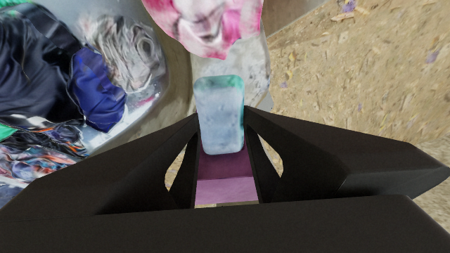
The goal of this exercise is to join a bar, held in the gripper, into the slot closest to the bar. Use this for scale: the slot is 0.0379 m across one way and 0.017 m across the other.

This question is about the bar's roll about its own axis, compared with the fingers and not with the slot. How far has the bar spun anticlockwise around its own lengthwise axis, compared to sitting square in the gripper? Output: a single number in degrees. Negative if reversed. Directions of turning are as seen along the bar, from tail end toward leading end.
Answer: 5

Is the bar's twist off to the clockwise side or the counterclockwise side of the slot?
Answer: counterclockwise

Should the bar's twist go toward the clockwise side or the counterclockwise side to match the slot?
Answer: clockwise

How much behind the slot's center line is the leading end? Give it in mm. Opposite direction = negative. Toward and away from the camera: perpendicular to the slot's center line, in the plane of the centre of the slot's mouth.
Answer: -9.7

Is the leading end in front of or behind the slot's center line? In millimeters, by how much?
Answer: In front, 9.7 mm

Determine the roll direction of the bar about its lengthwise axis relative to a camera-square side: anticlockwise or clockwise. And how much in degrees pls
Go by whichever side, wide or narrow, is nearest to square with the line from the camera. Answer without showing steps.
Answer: Anticlockwise, 5 degrees

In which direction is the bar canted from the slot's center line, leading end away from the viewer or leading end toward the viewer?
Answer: Toward
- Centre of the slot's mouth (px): [225, 144]
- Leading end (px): [223, 151]
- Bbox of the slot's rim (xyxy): [204, 137, 245, 152]
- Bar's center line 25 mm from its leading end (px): [221, 125]
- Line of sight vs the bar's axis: 51 degrees
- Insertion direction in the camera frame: [0.02, 0.76, 0.65]
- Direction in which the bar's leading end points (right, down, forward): [0.05, 0.88, 0.47]
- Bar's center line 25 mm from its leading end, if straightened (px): [222, 129]
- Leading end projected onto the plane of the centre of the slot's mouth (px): [223, 152]
